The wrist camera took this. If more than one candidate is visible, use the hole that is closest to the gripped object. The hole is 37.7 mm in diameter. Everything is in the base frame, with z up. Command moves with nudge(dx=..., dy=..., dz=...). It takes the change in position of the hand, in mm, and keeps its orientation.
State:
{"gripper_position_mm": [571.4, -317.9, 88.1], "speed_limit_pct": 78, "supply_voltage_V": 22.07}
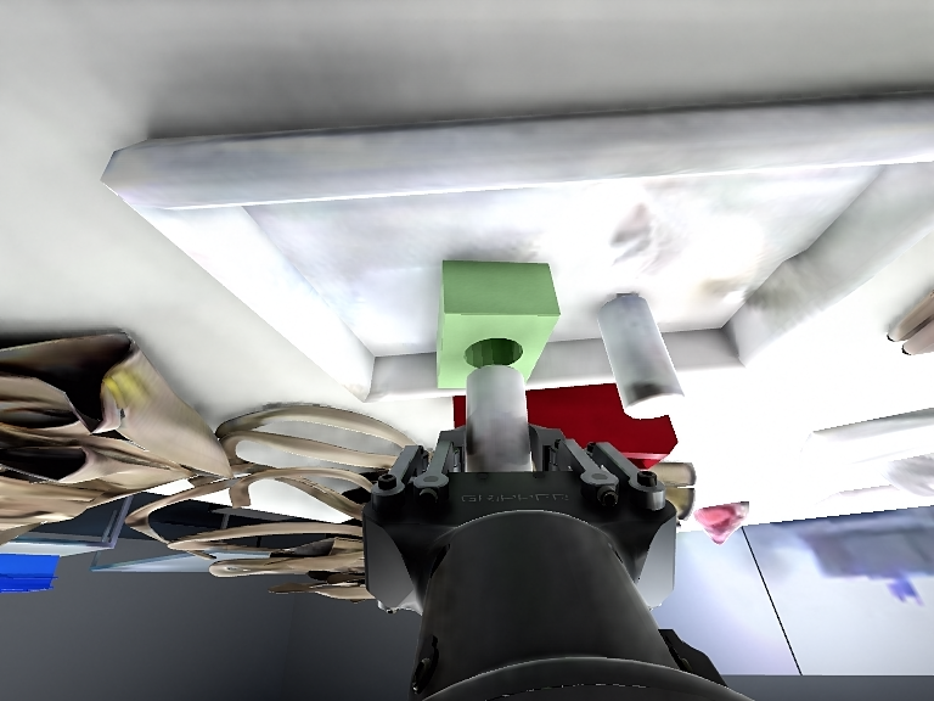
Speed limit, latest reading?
78%
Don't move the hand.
nudge(dx=0.0, dy=0.0, dz=0.0)
